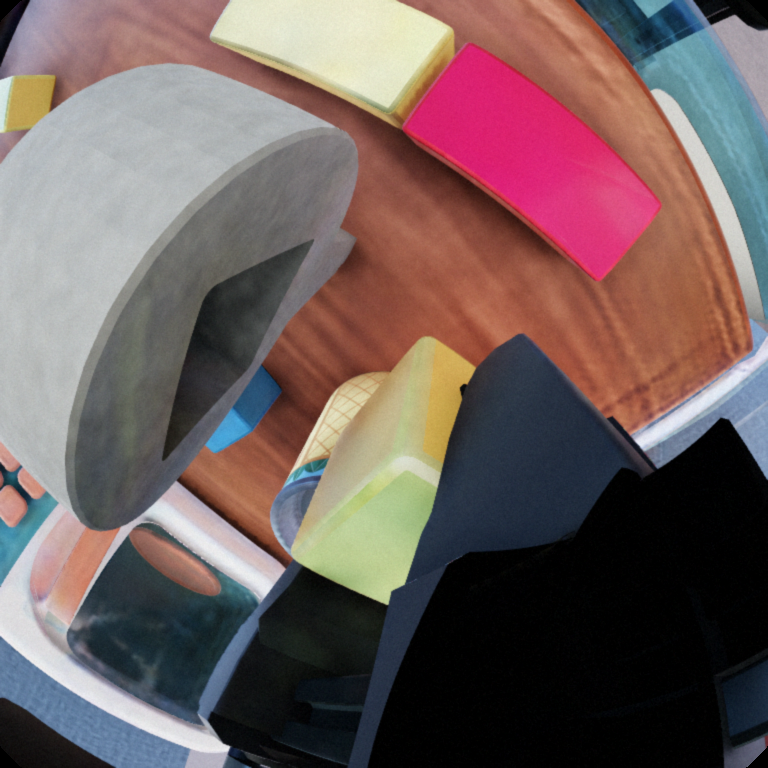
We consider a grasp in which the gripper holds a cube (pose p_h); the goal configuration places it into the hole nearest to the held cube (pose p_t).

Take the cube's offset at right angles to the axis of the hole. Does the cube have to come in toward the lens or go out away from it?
out
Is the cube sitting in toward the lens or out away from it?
in
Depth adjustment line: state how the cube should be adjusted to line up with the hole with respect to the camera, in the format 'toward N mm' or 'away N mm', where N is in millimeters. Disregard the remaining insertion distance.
away 7.9 mm
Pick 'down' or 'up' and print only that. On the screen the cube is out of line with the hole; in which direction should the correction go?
up
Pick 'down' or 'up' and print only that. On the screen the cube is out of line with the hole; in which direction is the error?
down
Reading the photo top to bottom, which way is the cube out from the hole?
Toward the bottom
